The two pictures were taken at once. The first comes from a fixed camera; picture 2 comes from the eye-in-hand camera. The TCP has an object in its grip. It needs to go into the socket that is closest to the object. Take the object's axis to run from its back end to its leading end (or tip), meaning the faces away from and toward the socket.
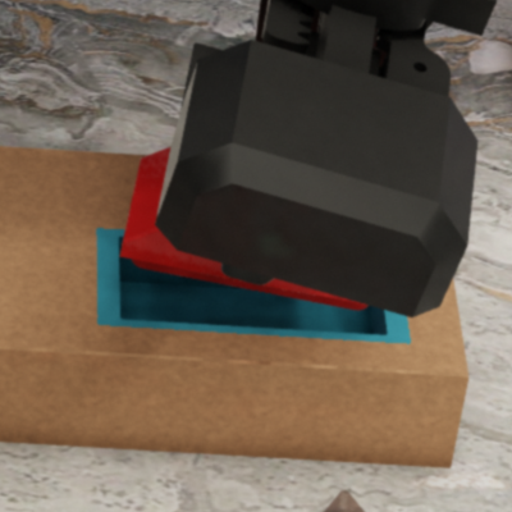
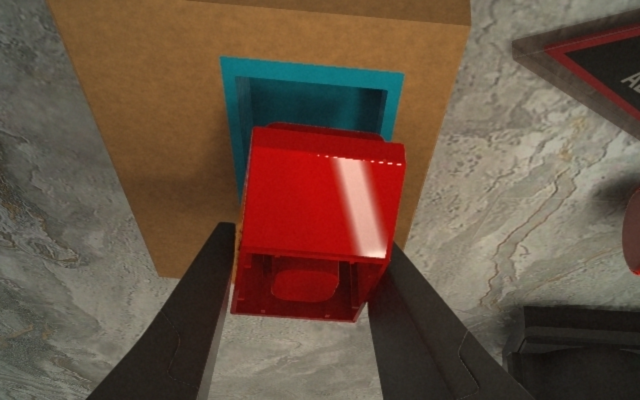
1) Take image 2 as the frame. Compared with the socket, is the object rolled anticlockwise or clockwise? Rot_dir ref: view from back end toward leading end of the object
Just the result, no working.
Clockwise
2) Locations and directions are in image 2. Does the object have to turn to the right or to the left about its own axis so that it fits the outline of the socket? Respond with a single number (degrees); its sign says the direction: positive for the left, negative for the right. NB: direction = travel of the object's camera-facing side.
+9
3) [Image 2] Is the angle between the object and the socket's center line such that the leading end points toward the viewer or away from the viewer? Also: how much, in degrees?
Away, 3°
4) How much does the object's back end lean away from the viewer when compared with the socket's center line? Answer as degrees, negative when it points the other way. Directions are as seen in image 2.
-3
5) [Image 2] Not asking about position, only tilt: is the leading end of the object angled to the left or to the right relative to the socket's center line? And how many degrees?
Left, 6°
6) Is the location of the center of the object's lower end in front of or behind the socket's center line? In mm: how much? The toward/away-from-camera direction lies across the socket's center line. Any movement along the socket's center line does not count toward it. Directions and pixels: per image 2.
Behind, 0.3 mm
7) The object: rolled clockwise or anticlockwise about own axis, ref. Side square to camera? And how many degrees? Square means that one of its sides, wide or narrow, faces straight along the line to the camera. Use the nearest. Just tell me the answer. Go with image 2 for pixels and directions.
Clockwise, 9°
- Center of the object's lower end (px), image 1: (254, 254)
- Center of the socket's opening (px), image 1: (251, 285)
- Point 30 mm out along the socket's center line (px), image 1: (265, 187)
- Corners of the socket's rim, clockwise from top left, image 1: (118, 236), (376, 252), (387, 335), (120, 319)
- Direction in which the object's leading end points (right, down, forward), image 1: [-0.12, 0.72, 0.68]
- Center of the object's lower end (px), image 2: (305, 203)
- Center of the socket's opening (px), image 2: (308, 170)
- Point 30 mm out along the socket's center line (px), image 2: (295, 275)
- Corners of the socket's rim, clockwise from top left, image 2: (234, 75), (388, 89), (361, 239), (252, 228)
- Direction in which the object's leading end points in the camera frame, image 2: [-0.01, -0.82, 0.57]
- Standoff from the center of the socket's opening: 9.7 mm
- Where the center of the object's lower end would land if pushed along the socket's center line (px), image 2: (309, 171)
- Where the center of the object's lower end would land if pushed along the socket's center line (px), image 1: (250, 285)
